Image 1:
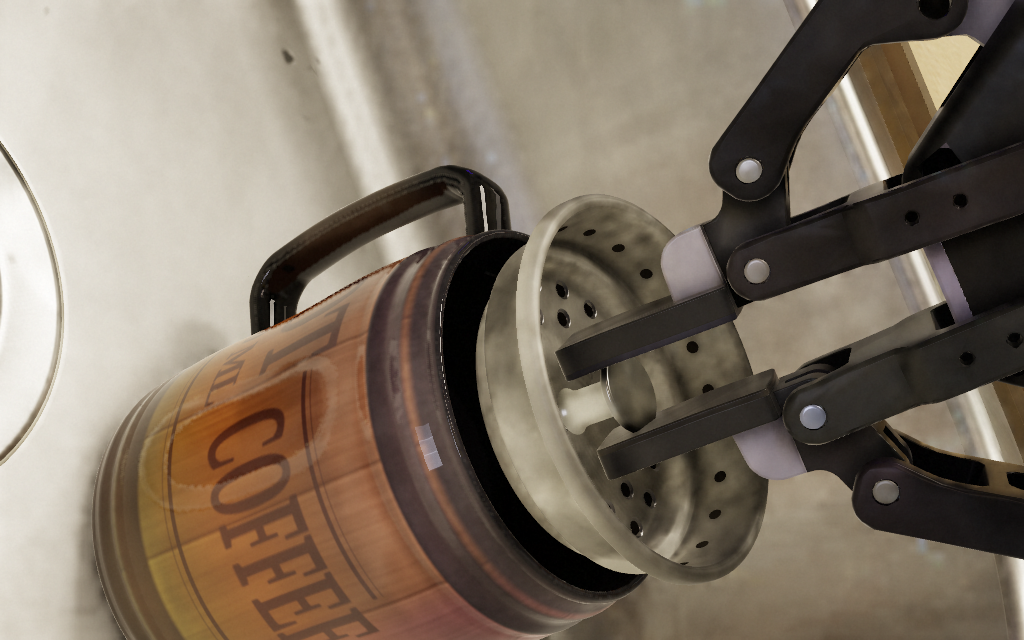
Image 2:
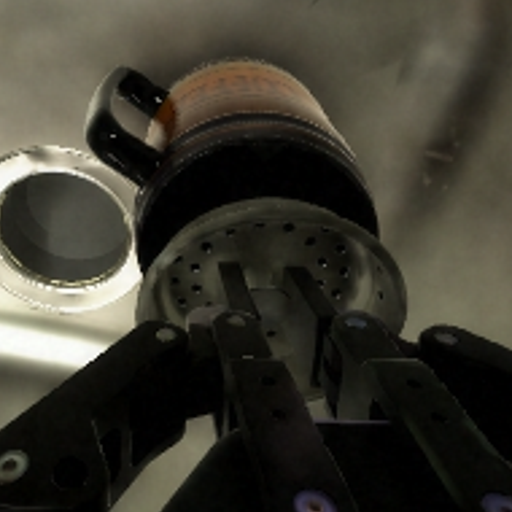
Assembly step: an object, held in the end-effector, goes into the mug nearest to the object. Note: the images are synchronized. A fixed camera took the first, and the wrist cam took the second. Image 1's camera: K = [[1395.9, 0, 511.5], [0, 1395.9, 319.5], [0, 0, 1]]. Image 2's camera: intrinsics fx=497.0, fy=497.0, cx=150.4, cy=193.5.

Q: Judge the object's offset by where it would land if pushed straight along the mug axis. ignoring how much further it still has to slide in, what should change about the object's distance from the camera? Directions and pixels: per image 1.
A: make it farther
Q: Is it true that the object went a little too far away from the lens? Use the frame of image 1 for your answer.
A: No
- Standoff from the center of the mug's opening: 4.5 mm
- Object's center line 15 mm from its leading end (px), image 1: (626, 392)
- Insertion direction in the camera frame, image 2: [0.07, -0.46, 0.89]
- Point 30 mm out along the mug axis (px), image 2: (267, 309)
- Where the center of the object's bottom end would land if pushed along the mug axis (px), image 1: (553, 420)
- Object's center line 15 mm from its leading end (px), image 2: (263, 305)
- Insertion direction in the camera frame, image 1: [-0.79, 0.36, 0.50]
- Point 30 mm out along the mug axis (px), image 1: (680, 361)
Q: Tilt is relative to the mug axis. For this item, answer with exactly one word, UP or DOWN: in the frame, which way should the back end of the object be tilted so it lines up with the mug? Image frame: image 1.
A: UP
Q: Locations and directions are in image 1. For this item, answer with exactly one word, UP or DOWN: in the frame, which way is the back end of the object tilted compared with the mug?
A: DOWN
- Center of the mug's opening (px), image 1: (563, 408)
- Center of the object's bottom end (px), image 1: (569, 413)
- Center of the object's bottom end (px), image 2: (257, 274)
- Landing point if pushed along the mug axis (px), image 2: (256, 267)
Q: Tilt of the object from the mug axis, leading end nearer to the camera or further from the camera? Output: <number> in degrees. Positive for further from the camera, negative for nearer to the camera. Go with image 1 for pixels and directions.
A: 4
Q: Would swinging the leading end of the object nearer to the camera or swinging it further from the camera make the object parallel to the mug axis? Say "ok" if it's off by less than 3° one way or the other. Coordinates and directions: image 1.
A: Nearer
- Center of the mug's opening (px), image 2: (255, 252)
